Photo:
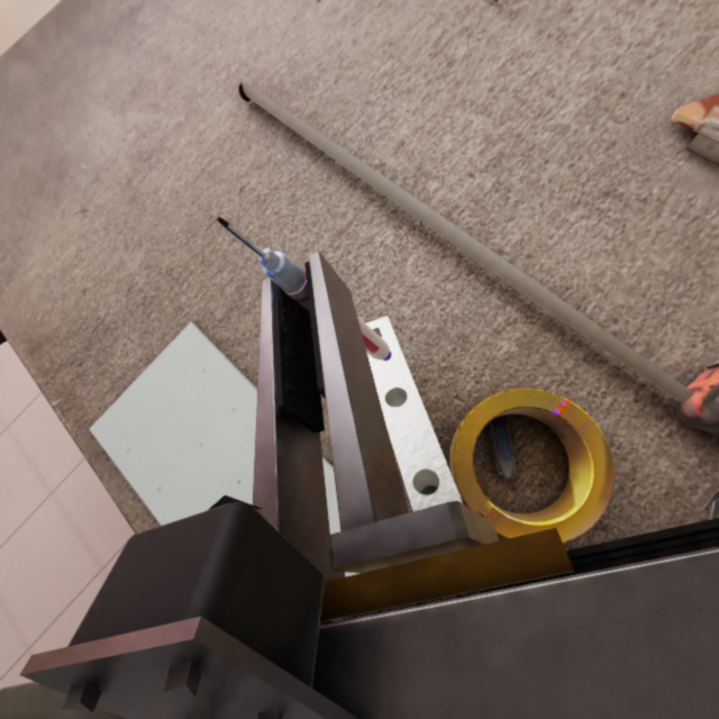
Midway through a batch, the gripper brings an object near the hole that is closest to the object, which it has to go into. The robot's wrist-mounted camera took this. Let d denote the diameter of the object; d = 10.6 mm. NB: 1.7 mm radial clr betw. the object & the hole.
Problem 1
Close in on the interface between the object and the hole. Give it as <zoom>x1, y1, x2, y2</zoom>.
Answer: <zoom>310, 290, 470, 450</zoom>
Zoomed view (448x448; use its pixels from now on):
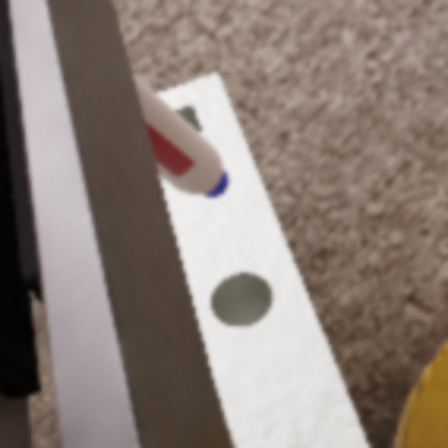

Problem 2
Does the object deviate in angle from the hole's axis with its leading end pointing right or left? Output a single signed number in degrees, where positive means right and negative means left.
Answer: 14

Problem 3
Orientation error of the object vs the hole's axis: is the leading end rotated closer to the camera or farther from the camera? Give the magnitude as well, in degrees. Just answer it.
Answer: 16 deg farther

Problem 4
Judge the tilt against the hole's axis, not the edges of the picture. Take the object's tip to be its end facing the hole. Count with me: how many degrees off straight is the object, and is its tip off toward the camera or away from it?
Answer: 16 degrees, away from the camera.

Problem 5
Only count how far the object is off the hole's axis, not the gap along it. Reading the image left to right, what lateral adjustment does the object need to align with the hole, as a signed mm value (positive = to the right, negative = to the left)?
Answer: -3 mm

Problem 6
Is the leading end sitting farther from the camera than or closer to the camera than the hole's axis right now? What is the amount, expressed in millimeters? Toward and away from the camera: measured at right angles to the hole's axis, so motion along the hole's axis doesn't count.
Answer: 2 mm farther
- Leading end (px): x=214, y=183
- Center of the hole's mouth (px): x=241, y=299
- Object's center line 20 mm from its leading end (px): x=175, y=151
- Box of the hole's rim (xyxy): [210, 272, 273, 327]
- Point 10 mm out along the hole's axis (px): x=233, y=276
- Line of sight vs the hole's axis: 32 deg
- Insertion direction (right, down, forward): [0.25, 0.58, 0.77]
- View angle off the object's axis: 26 deg
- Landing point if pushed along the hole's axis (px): x=250, y=289
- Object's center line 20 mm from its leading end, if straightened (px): x=192, y=117
